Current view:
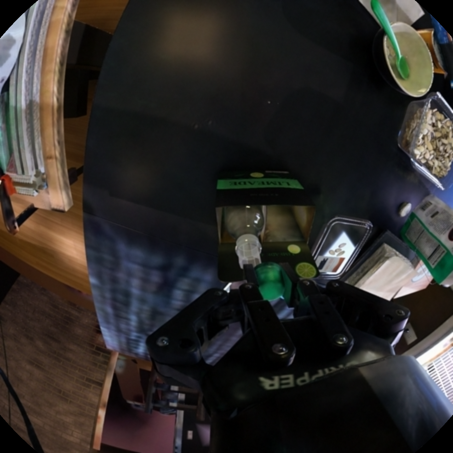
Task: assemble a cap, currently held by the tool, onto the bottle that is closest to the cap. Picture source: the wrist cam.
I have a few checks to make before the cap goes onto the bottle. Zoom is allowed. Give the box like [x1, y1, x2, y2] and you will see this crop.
[200, 220, 300, 320]
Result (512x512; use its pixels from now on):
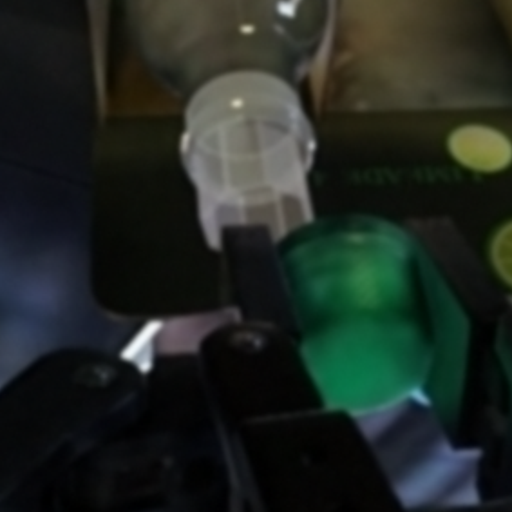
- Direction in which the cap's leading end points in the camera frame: [0.00, -0.57, 0.82]
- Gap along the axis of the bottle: 20.3 mm
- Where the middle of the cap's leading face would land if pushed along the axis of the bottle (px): [320, 182]
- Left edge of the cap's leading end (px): [260, 281]
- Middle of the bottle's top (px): [258, 222]
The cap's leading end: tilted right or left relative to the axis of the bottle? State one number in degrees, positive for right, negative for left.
0.6
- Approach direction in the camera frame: [-0.01, -0.58, 0.81]
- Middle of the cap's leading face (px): [338, 268]
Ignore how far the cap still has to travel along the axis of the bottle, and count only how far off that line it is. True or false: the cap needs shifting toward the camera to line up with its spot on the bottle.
False
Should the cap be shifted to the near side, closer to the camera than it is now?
No
